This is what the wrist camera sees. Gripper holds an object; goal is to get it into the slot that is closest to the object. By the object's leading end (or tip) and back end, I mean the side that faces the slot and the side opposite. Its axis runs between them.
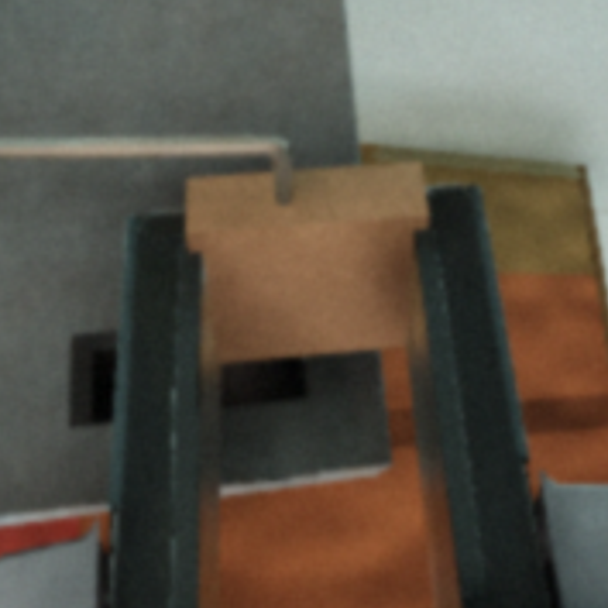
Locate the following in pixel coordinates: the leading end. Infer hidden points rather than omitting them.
[311, 328]

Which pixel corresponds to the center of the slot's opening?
[188, 366]

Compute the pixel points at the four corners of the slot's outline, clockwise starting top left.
[70, 335], [300, 308], [306, 398], [69, 427]

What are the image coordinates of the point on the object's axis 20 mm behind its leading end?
[307, 224]

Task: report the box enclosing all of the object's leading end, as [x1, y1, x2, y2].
[207, 294, 415, 364]

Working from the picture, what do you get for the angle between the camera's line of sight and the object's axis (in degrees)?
26 degrees

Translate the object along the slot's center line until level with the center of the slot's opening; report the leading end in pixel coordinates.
[311, 337]

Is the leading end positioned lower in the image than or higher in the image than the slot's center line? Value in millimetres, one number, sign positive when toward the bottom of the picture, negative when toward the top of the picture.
-3

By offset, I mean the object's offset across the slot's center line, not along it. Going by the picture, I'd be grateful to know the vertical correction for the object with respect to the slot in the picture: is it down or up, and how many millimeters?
Down, 3 mm

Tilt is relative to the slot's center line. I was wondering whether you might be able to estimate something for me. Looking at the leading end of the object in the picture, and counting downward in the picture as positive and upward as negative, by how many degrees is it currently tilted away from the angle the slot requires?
+18°

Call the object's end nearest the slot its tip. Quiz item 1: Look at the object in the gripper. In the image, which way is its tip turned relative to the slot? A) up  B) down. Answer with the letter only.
B

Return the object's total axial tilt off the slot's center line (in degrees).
19 degrees
